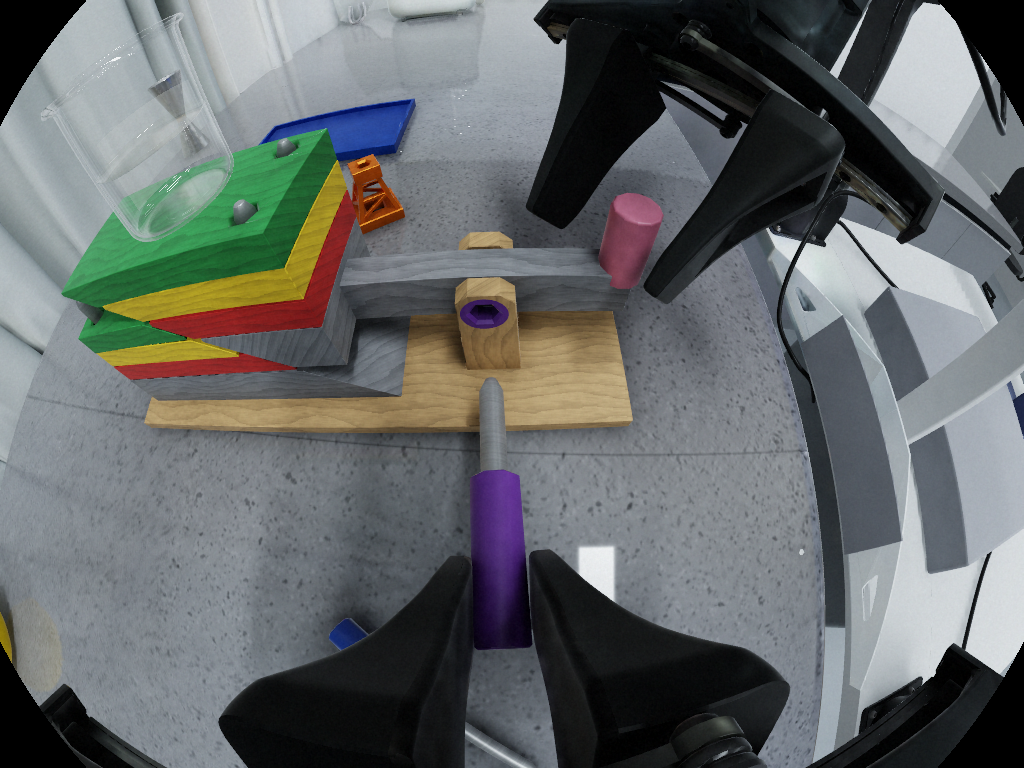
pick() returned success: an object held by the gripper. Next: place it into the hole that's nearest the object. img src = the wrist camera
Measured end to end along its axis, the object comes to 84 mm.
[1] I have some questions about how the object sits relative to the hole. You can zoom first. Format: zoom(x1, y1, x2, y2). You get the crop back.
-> zoom(380, 220, 620, 460)
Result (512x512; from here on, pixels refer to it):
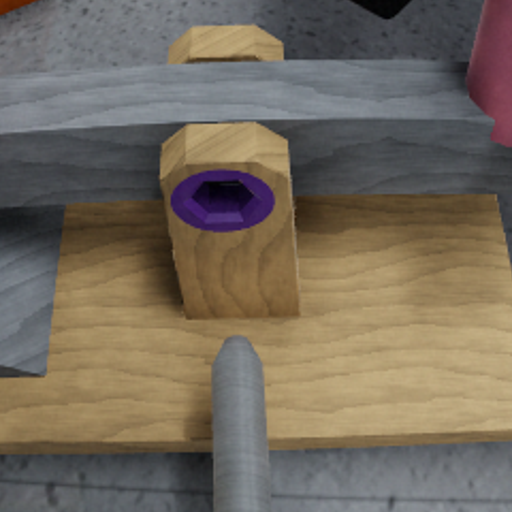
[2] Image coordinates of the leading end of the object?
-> (236, 342)
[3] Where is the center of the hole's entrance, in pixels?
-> (222, 201)
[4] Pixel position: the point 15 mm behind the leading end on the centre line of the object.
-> (239, 421)
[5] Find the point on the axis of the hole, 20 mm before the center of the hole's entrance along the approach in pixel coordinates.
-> (222, 307)
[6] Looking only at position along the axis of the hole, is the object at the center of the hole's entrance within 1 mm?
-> No
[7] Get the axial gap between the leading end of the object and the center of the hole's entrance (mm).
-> 21.7
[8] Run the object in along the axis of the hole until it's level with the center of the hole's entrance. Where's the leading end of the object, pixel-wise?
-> (235, 229)
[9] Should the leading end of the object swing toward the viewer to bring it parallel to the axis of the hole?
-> Yes
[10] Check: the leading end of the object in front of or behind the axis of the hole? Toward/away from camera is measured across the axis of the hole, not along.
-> Behind
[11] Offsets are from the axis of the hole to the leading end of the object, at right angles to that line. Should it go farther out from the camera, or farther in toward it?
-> Farther in toward the camera, 8.1 mm.
